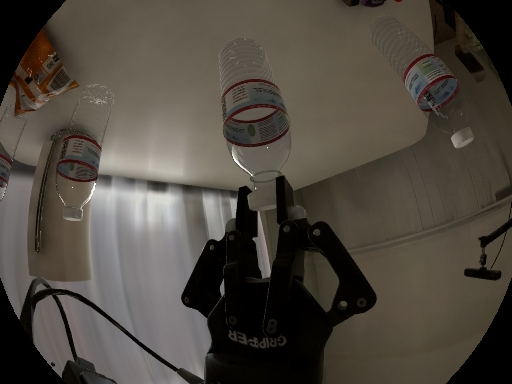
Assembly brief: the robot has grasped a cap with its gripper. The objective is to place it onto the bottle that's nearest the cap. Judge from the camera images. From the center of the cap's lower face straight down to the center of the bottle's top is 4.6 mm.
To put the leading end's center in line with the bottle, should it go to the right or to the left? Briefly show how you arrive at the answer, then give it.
Leading end at (264, 193), bottle at (268, 188)
Gap along the axis ≈ 4.6 mm
Pushed straight on, it lands at (263, 187)
Its miss has a component of 4.1 px to the left
Scale that way ≈ 1.22 px/mm
Offset = 4.1 / 1.22 = 3.4 mm
So: Right
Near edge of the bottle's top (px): (267, 184)
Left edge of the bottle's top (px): (254, 191)
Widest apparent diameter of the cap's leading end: 35 px
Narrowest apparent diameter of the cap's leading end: 9 px
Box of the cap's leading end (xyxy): [247, 187, 282, 198]
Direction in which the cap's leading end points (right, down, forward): [-0.15, -0.96, 0.25]
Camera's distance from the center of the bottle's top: 15.4 cm
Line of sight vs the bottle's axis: 74°
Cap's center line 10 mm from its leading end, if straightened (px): (266, 205)
